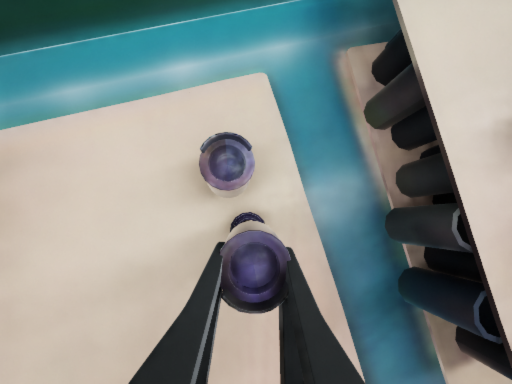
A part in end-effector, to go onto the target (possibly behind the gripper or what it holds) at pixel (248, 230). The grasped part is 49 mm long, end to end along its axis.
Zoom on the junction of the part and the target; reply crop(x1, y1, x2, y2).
crop(190, 200, 300, 310)
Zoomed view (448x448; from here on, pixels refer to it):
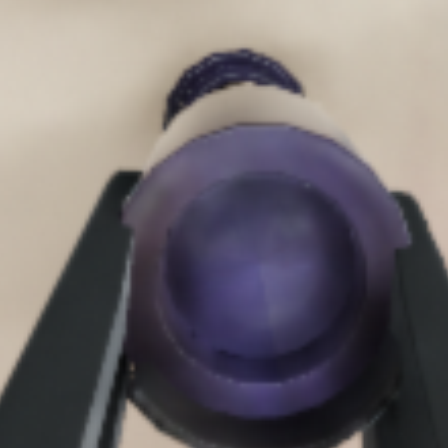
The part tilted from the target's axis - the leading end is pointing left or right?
Right
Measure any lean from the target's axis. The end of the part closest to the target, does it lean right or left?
It leans right.
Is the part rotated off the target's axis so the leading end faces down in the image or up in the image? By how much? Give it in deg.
Up, 5°
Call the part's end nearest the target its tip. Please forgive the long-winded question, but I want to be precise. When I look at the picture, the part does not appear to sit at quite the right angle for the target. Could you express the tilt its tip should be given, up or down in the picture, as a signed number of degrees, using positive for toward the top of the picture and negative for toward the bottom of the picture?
-5°
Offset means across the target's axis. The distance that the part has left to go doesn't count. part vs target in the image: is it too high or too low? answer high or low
low
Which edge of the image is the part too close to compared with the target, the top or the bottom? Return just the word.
bottom
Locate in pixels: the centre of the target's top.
(239, 125)
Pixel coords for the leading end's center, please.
(252, 191)
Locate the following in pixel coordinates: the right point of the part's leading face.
(359, 191)
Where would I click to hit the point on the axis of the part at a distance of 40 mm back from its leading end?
(260, 270)
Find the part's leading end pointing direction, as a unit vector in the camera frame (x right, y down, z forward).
[-0.04, 0.03, 1.00]
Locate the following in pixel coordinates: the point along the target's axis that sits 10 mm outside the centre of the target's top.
(243, 128)
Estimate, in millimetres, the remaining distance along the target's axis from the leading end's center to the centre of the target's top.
Can't tell exactly when looking along the axis: about 13 to 30 mm. A look from the side would settle it.
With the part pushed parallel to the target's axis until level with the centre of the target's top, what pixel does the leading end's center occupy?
(242, 178)
